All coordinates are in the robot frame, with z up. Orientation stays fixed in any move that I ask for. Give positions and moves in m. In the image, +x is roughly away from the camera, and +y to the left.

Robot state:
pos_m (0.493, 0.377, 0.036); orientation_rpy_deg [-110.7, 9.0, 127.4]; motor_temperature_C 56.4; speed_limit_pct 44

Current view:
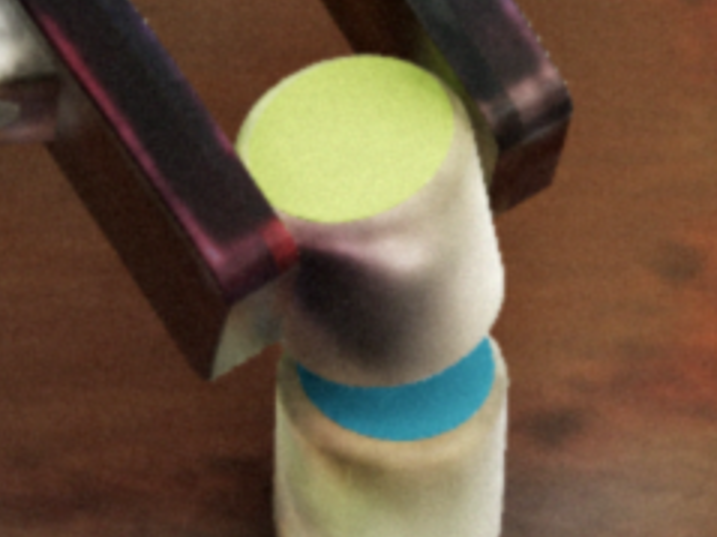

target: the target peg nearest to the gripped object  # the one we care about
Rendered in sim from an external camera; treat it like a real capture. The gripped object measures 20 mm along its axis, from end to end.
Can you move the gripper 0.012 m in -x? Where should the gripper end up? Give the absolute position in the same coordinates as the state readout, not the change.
(0.481, 0.377, 0.036)
